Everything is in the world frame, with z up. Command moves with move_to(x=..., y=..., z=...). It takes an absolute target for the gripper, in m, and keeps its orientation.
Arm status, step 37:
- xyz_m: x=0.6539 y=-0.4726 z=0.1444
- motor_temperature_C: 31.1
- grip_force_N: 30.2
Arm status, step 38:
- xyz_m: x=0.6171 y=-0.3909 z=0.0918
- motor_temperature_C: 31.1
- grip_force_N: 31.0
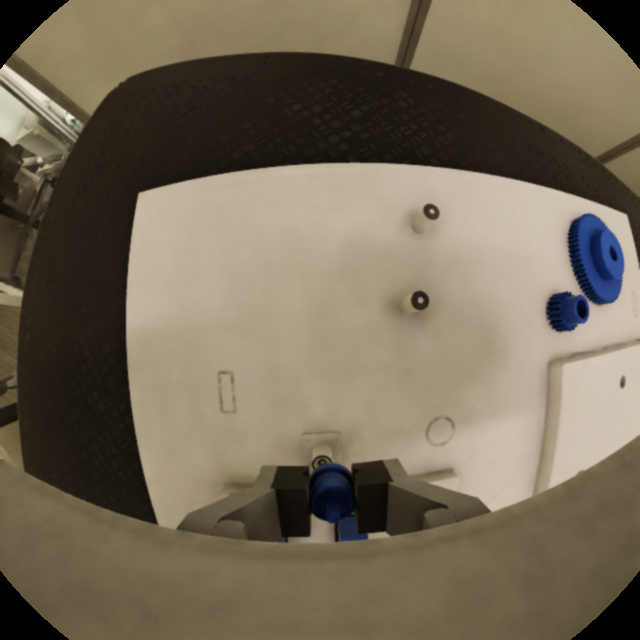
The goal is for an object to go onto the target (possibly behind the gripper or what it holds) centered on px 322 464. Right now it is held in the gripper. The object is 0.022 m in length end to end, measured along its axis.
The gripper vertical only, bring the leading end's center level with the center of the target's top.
move_to(x=0.6171, y=-0.3909, z=0.0716)

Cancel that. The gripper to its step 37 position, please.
move_to(x=0.6539, y=-0.4726, z=0.1444)

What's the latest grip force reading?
31.0 N
